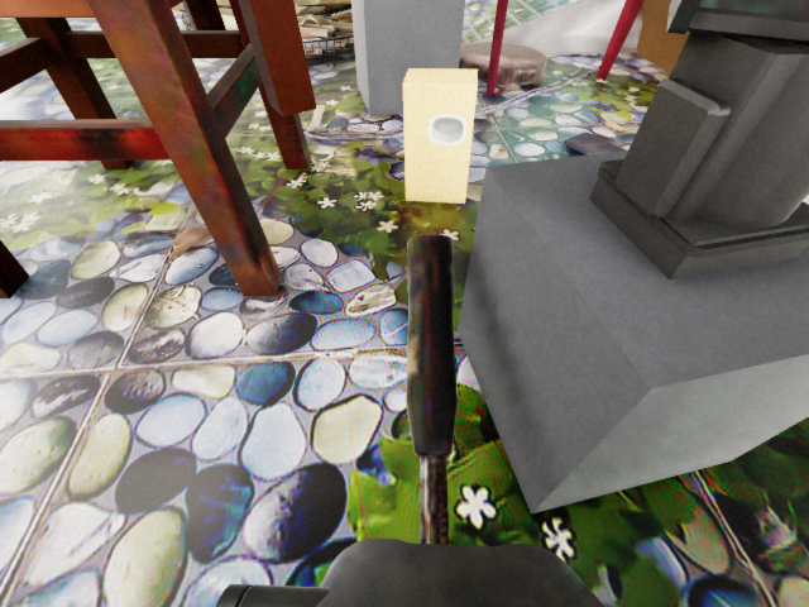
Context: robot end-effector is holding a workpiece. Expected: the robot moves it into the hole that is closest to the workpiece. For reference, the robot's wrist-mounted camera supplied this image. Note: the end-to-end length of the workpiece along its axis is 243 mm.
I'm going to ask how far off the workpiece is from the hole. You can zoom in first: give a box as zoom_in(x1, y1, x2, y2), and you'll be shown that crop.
zoom_in(180, 40, 680, 540)
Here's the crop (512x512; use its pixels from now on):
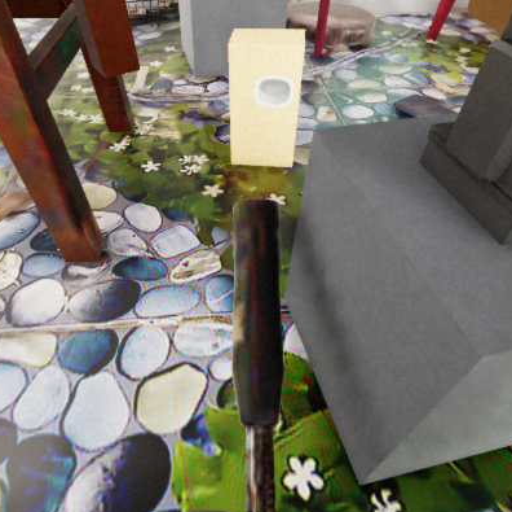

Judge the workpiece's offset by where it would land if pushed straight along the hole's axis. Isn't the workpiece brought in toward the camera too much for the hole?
Yes

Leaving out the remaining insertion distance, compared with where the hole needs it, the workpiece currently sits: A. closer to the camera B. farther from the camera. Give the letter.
A

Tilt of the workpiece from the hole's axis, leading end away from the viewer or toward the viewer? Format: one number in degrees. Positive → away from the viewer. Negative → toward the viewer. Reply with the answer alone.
-13

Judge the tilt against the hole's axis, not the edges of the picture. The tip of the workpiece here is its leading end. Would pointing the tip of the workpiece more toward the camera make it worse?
Yes

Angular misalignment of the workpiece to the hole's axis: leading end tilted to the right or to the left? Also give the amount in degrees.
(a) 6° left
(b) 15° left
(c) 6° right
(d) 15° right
a

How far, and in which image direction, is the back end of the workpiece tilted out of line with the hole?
6° to the right
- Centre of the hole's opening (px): [273, 92]
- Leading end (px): [256, 207]
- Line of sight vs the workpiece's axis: 52°
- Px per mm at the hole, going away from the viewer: 1.0

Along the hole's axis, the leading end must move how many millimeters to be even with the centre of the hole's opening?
Can't tell exactly from this far: roughly 170 to 214 mm. A closer look would help.
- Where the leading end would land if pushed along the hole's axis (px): [274, 76]
